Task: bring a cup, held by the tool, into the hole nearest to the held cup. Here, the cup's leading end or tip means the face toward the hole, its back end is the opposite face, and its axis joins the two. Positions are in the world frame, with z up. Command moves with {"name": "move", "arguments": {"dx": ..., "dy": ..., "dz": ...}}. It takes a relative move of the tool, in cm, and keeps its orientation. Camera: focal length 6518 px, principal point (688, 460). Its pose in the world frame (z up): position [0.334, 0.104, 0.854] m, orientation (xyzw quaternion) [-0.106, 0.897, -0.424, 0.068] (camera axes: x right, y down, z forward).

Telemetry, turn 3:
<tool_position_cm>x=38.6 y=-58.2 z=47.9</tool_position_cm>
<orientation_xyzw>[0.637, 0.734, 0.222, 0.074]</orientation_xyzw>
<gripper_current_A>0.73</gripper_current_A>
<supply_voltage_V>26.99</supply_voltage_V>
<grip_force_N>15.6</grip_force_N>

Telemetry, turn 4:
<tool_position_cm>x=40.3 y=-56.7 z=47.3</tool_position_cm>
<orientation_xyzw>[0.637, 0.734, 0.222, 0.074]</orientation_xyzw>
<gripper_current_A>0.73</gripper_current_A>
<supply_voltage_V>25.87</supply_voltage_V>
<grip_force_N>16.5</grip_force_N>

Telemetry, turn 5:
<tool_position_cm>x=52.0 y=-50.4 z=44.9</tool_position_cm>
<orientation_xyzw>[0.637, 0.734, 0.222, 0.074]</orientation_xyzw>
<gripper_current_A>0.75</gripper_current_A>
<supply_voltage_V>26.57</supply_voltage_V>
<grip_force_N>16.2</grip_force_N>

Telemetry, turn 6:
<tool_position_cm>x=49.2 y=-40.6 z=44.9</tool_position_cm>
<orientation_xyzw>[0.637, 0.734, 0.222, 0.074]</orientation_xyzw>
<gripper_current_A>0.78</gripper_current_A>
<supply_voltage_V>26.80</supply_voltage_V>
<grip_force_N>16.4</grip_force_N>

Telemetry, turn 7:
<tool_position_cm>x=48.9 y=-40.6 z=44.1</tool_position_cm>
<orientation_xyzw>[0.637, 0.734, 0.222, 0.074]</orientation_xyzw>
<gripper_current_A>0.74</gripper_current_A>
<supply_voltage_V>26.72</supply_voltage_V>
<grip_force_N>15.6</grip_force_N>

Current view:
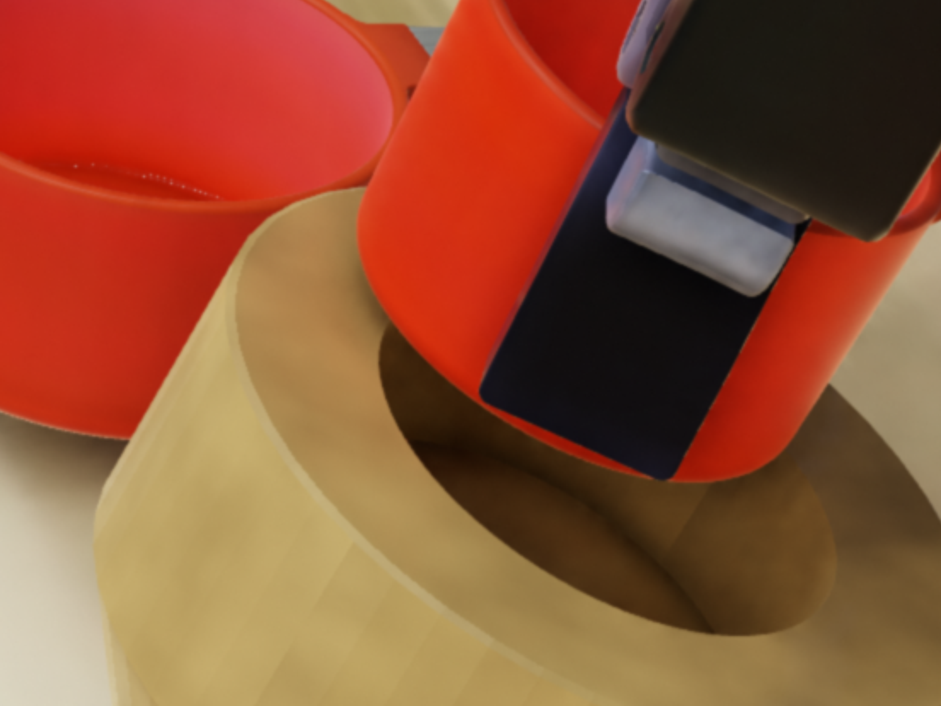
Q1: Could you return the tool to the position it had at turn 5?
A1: {"name": "move", "arguments": {"dx": 3.1, "dy": -9.8, "dz": 0.8}}
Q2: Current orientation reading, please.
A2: [0.637, 0.734, 0.222, 0.074]
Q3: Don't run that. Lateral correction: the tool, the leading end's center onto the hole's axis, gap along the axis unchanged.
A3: {"name": "move", "arguments": {"dx": -0.9, "dy": 1.4, "dz": -0.2}}
